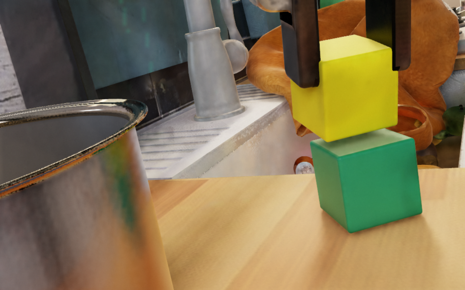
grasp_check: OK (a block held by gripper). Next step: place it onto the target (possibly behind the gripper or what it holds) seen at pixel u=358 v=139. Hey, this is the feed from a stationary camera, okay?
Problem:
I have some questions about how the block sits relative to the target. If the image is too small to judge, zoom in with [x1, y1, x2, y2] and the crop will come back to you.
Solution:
[225, 0, 465, 240]
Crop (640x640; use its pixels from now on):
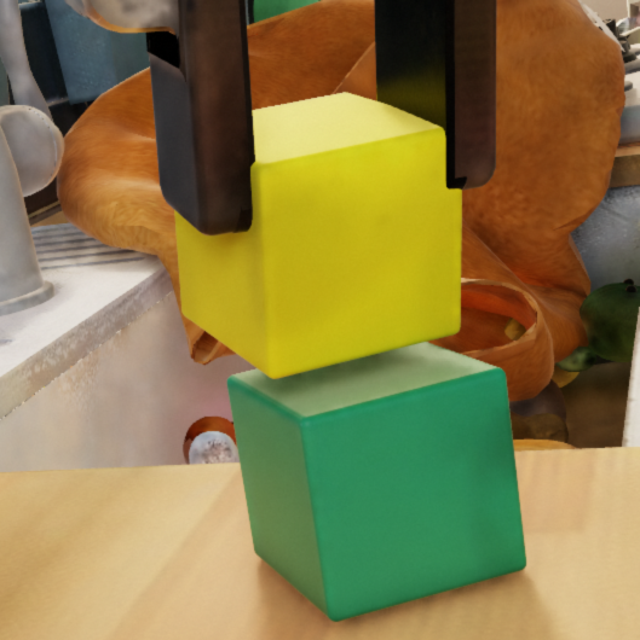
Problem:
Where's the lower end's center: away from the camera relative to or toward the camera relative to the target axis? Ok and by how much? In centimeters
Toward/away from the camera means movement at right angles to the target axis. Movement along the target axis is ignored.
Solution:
Away, 0.57 cm
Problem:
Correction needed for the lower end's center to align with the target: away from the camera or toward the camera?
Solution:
Toward
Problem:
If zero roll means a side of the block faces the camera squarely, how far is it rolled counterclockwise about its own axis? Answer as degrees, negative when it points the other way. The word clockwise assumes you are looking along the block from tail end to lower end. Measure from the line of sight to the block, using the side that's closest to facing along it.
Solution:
+29
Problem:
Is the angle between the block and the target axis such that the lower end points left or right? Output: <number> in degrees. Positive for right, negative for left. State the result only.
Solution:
-6
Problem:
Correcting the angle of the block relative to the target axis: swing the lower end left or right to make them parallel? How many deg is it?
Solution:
Right, 6°
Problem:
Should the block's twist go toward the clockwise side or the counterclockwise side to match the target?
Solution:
clockwise
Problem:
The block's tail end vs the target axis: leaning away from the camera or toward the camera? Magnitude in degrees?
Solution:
Toward, 8°
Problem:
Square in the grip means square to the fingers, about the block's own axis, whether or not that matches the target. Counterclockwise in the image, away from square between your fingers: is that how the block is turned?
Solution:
Yes
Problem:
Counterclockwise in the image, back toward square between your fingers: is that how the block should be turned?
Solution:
No
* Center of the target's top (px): (356, 371)
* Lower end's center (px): (314, 325)
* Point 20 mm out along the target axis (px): (337, 231)
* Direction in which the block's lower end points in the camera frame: [0.12, 0.91, 0.40]
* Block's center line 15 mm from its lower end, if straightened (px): (299, 223)
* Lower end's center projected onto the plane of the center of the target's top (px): (320, 365)
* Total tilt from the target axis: 10°
